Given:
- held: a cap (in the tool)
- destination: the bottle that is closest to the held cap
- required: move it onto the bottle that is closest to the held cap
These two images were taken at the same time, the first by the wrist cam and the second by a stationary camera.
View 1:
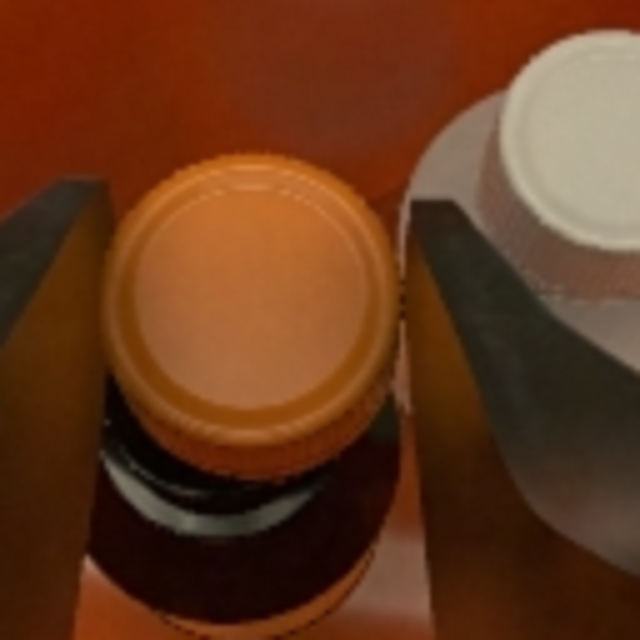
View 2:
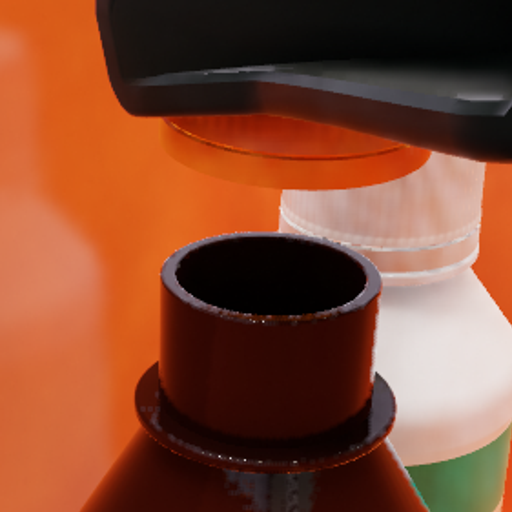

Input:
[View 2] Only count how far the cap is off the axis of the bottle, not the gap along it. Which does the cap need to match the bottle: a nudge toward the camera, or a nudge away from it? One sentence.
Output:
It needs a nudge toward the camera.
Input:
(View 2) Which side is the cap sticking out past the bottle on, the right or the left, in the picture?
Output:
right
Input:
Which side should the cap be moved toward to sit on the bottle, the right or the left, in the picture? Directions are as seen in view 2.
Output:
left
